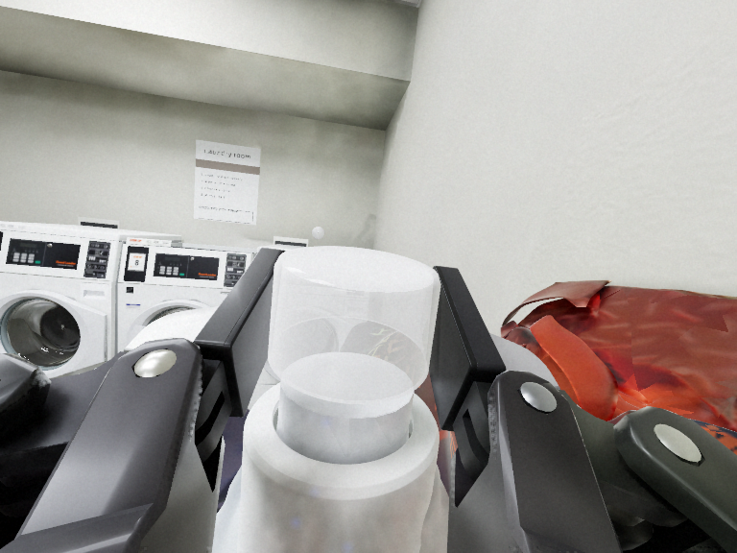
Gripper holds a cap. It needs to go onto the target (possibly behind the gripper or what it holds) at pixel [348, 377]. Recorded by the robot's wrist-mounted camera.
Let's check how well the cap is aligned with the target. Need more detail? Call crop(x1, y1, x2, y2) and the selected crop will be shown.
crop(190, 160, 520, 490)
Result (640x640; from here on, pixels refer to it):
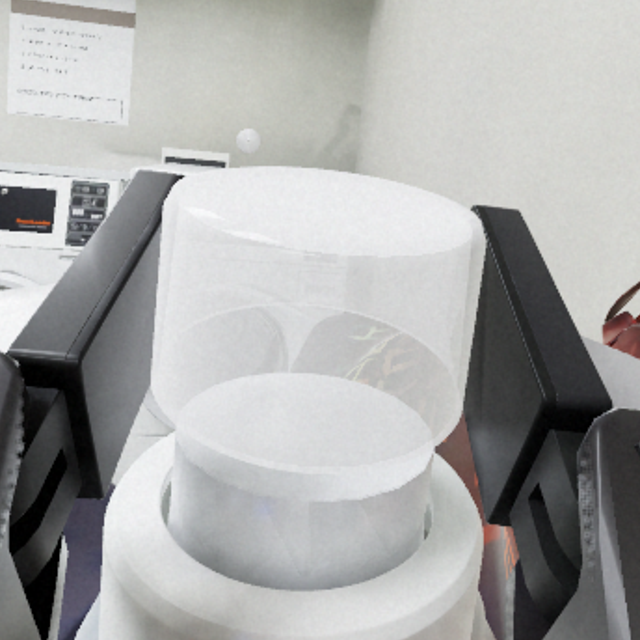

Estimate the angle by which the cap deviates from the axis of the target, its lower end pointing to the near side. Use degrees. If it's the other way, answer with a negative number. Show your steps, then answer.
If it were straight, the cap would be seen about 68° from end-on
It's seen about 60° from end-on
Its tail end leans 68 - 60 = 8° to the near side, so its lower end points to the far side
Answer: -8

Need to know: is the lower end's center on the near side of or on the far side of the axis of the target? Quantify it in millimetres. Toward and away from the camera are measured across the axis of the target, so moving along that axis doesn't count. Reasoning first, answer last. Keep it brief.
Lower end at (311, 367), target at (306, 422)
Gap along the axis ≈ 10.4 mm
Pushed straight on, it lands at (304, 432)
Its miss has a component of 9.8 px to the near side
Scale that way ≈ 3.13 px/mm
Offset = 9.8 / 3.13 = 3.1 mm
Answer: 3.1 mm to the near side

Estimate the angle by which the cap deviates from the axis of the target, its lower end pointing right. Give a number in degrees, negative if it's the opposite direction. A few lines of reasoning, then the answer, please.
Lower end at (311, 367)
20 mm back along its center line: (325, 240)
If it were straight, that would be at (324, 236)
The difference has a component of 1.9 px right
At about 6.95 px/mm, that's 1.9 / 6.95 = 0.3 mm
Its tail end leans asin(0.3 / 20) = 1° that way, so its lower end points left
Answer: -1

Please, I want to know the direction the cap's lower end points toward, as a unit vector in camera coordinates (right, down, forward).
[-0.12, 0.96, 0.26]

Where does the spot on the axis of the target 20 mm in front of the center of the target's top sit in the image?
(318, 299)

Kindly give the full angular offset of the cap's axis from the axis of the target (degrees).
8
